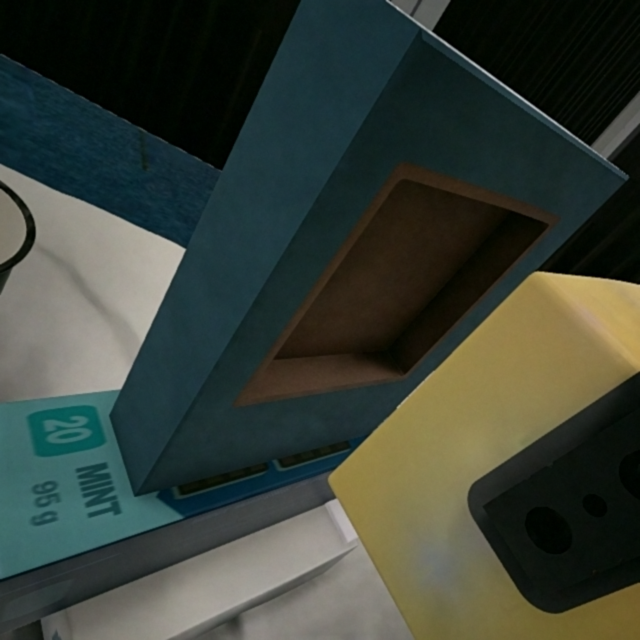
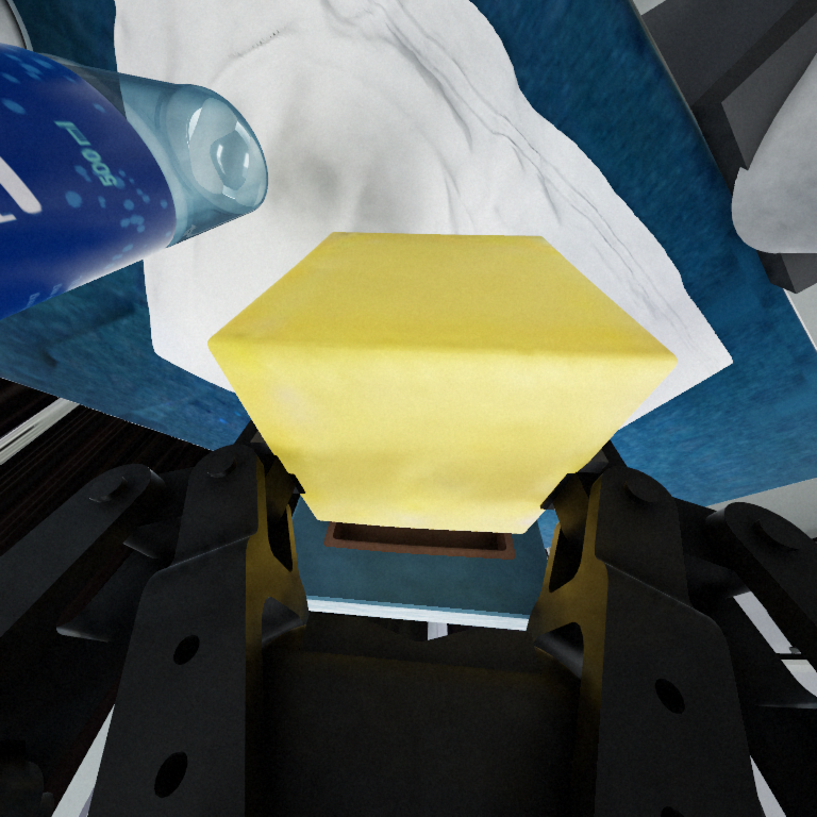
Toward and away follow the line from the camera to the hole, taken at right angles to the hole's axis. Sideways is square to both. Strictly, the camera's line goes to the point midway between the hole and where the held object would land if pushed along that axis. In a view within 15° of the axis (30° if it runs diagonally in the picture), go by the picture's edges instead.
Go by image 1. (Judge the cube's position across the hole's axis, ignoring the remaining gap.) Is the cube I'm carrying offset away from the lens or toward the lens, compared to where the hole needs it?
It's offset toward the lens.

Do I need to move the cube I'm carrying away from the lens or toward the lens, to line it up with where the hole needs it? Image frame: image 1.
I need to move it away from the lens.

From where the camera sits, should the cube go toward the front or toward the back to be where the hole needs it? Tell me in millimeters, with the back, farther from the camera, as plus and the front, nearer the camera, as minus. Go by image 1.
+3 mm

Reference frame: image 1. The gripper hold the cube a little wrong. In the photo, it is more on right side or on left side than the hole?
Right side

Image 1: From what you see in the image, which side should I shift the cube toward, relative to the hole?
The left

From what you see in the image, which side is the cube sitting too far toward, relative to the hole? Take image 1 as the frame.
The right
